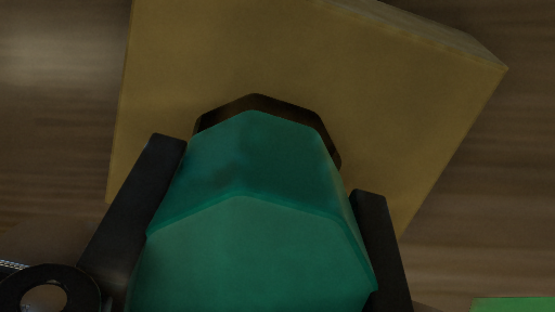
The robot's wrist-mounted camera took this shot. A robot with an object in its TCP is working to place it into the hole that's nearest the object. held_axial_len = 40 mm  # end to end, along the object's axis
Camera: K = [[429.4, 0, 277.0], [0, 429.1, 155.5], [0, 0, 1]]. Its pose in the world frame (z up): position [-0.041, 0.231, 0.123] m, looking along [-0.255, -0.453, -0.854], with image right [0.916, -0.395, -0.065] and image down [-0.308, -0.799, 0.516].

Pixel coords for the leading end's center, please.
(258, 186)
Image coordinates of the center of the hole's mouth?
(262, 164)
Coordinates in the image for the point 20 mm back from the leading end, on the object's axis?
(255, 232)
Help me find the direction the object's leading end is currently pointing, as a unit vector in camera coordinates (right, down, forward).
[-0.01, -0.40, 0.92]
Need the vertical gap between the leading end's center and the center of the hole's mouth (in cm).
0.9
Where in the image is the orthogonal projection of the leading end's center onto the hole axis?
(258, 184)
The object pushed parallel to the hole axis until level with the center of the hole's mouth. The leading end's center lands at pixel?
(262, 166)
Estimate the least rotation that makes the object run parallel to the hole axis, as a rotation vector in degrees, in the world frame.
[5, -7, 0]
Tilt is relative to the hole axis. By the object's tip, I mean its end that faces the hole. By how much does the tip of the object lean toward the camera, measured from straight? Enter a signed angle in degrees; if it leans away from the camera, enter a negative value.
-8°
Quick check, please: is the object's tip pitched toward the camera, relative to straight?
No
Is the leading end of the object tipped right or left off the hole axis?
Left
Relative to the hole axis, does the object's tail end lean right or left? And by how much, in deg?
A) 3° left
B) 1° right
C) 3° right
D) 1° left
C
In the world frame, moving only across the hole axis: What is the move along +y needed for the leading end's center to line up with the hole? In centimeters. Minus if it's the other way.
0.1
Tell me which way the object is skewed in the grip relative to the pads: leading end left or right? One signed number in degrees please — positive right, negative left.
1
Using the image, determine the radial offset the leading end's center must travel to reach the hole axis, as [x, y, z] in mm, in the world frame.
[0.2, 0.5, 0.0]
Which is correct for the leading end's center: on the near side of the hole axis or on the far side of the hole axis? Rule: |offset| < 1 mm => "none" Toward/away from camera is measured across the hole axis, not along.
none
